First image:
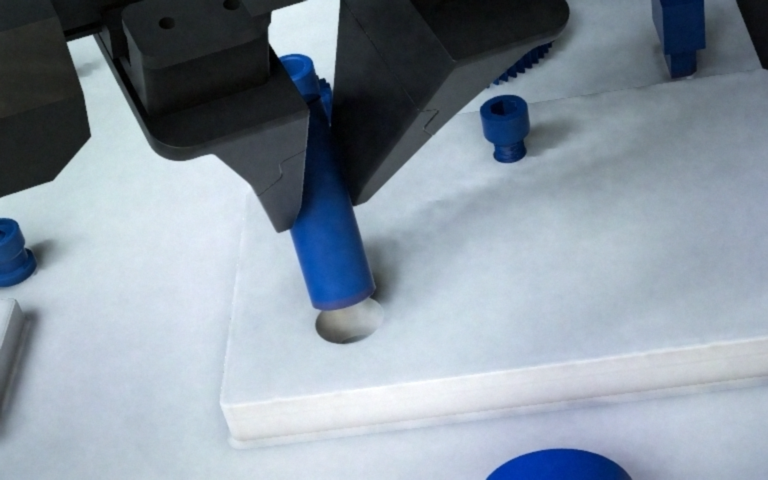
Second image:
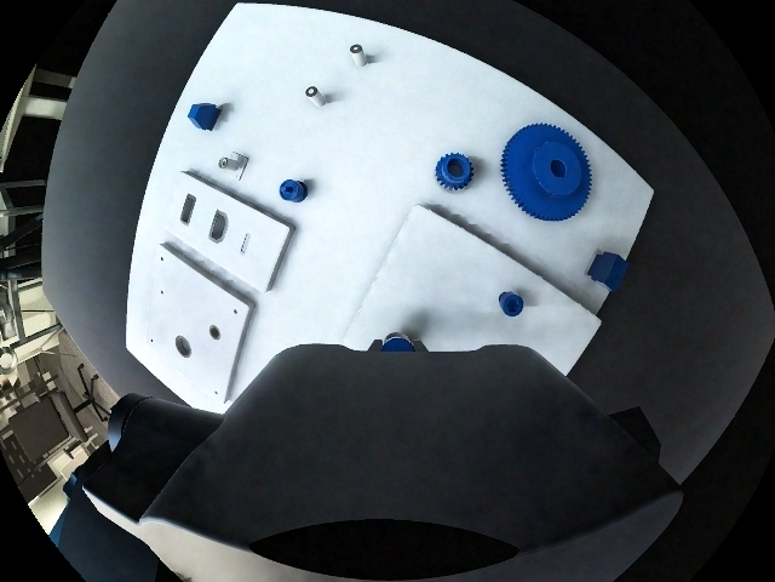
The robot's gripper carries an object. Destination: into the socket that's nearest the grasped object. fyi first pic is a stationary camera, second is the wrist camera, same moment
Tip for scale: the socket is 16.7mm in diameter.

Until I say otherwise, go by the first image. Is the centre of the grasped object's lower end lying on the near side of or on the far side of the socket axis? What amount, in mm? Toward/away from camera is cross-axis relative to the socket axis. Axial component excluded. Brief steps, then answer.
The first image: leading end at (344, 297), socket at (349, 319)
The second image: leading end at (396, 350), socket at (396, 344)
Let g be the gap along the axis, d the offset away from the first image's camera, and s the offset to the right in the first image
s ≈ 0.2 mm
In the first image it looks 5.2 mm out along the axis: 0.75 g + 0.67 d = 5.2
In the second image it looks 3.2 mm out along the axis: 0.42 g - 0.9 d + 0.1 s = 3.2
Solving: g = 7.1 mm, d = -0.2 mm
Final answer: 0.2 mm to the near side
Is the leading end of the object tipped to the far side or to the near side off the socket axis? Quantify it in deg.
23° to the near side
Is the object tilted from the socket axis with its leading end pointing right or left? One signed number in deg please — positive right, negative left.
1
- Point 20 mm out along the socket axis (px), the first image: (332, 258)
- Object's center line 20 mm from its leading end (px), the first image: (321, 221)
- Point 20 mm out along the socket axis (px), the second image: (393, 359)
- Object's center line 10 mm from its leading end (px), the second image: (396, 350)
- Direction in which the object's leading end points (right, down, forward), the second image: [0.02, 0.15, 0.99]
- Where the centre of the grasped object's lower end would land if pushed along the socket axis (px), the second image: (397, 345)
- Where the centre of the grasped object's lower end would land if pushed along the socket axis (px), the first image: (350, 319)
